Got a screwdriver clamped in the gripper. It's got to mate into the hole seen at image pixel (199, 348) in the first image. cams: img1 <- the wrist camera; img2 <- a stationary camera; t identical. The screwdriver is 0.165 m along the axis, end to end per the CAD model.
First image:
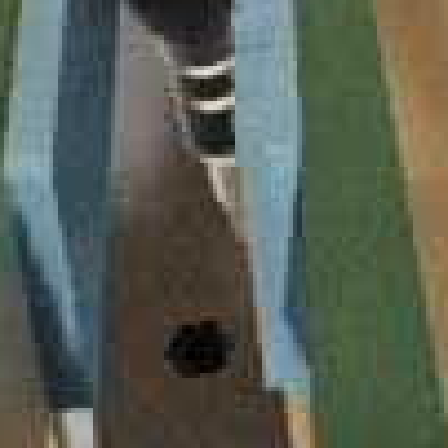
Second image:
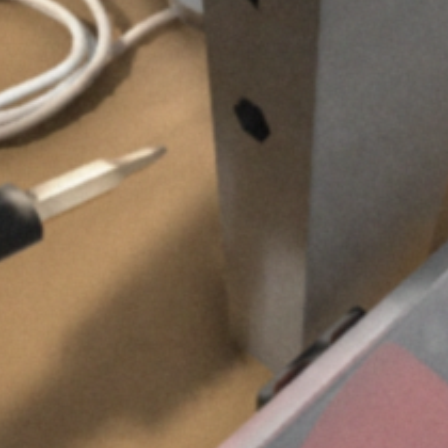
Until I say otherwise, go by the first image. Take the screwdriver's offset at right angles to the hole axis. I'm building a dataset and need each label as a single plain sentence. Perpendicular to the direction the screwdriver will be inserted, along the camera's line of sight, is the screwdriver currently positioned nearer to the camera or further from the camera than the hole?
It is positioned further from the camera.
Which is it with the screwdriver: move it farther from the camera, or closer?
Move it closer to the camera, 3 mm.
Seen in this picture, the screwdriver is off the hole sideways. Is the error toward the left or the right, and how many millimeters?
Toward the right, 7 mm
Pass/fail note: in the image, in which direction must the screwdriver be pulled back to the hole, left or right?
Left
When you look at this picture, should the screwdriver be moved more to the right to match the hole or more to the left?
left
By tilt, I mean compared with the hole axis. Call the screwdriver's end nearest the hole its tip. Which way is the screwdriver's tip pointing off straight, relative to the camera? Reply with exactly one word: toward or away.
away
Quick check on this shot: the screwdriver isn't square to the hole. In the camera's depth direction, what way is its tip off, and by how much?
Away from the camera, 11°
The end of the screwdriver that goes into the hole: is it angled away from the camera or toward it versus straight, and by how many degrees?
Away from the camera, 11°
